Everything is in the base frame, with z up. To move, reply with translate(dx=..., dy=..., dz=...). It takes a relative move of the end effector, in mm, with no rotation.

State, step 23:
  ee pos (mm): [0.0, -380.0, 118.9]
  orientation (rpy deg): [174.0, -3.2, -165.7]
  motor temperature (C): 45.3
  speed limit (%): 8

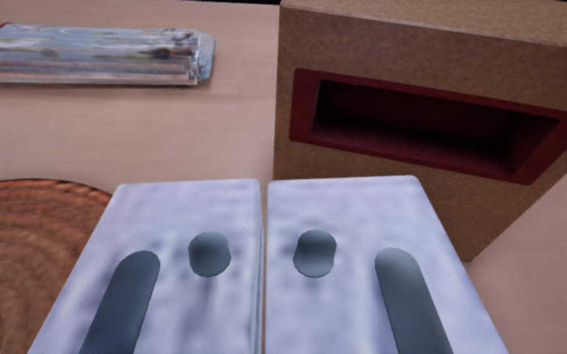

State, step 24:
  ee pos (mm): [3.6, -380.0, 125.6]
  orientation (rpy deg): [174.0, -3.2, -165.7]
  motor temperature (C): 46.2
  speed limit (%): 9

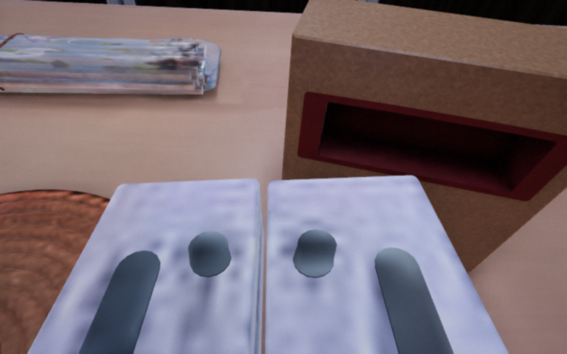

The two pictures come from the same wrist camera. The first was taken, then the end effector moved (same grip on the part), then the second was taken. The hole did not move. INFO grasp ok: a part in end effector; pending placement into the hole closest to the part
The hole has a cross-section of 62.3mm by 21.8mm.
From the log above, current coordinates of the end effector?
[3.6, -380.0, 125.6]
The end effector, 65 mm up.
translate(dx=0.0, dy=0.0, dz=65.0)
